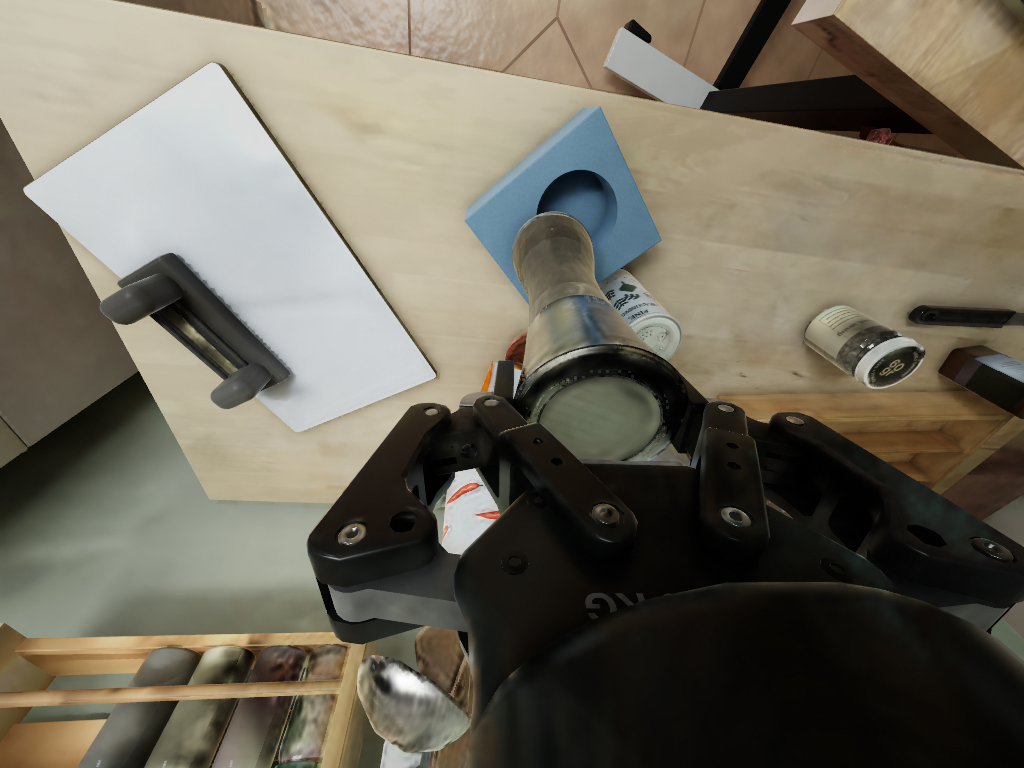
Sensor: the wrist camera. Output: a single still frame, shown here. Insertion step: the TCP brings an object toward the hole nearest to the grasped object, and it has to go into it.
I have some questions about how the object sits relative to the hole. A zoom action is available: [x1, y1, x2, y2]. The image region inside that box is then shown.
[350, 90, 790, 530]
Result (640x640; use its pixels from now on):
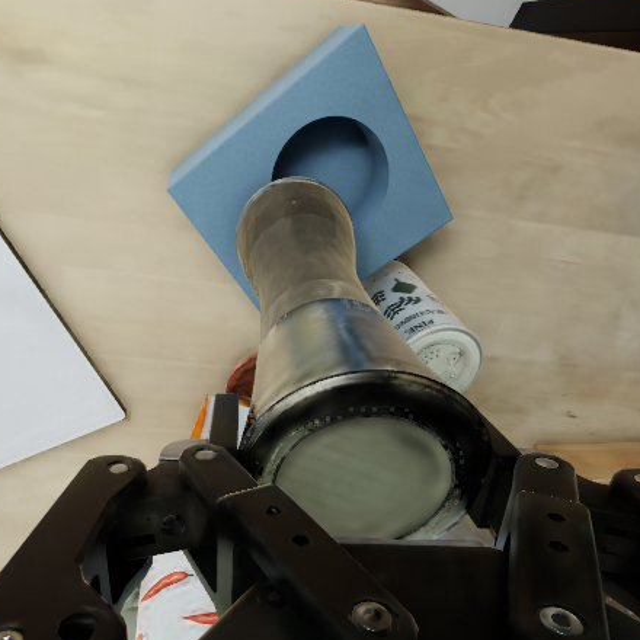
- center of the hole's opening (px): (330, 185)
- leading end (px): (293, 240)
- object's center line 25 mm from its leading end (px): (297, 256)
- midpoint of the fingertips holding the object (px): (334, 418)
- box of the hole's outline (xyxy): [270, 116, 389, 245]
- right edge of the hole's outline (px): (389, 184)
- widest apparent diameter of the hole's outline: 132 px
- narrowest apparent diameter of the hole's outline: 115 px
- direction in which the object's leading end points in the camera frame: [0.01, -0.60, 0.80]
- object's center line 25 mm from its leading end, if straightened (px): (301, 255)
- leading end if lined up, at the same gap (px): (336, 191)
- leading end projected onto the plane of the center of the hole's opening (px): (289, 231)
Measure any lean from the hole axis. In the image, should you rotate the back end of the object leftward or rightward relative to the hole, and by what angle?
Rightward, 4.0°
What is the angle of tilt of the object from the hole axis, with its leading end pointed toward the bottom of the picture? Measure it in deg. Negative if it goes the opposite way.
-1.3
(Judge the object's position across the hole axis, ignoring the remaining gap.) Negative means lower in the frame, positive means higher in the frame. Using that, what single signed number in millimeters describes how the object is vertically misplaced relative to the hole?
-24.1 mm
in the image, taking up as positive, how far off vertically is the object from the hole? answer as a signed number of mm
-24.1 mm
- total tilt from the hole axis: 4.3 deg
